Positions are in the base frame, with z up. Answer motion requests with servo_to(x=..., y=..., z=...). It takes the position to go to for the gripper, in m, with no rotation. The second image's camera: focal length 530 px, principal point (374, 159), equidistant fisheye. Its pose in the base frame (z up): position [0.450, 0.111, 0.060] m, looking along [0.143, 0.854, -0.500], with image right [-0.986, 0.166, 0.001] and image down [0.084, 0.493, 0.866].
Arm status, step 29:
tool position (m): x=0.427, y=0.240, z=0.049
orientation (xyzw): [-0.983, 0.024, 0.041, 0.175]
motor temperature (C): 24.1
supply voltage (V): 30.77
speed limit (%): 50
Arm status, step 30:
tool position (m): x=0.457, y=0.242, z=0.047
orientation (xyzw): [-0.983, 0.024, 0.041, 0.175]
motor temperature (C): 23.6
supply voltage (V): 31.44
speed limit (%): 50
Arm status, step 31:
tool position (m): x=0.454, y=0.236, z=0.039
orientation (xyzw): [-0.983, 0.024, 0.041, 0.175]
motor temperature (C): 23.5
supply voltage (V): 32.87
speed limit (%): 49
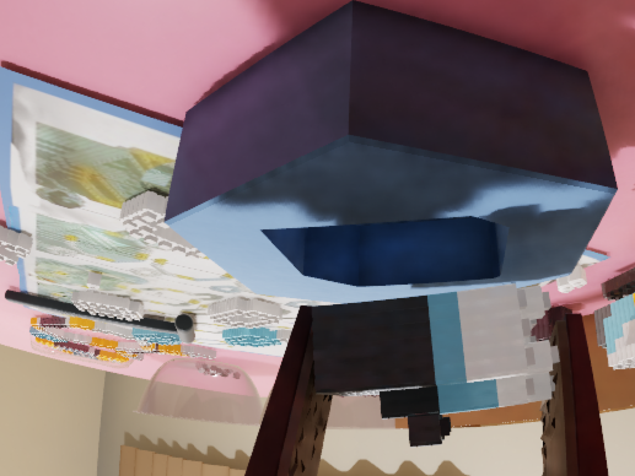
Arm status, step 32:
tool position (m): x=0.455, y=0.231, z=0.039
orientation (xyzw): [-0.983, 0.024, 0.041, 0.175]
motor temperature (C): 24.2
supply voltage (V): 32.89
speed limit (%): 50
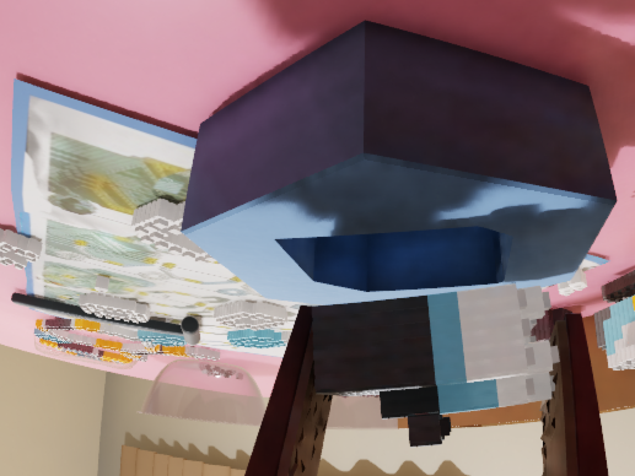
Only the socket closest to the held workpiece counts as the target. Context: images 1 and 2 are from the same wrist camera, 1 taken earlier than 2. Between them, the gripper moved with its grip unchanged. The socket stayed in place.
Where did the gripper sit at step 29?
x=0.427, y=0.240, z=0.049
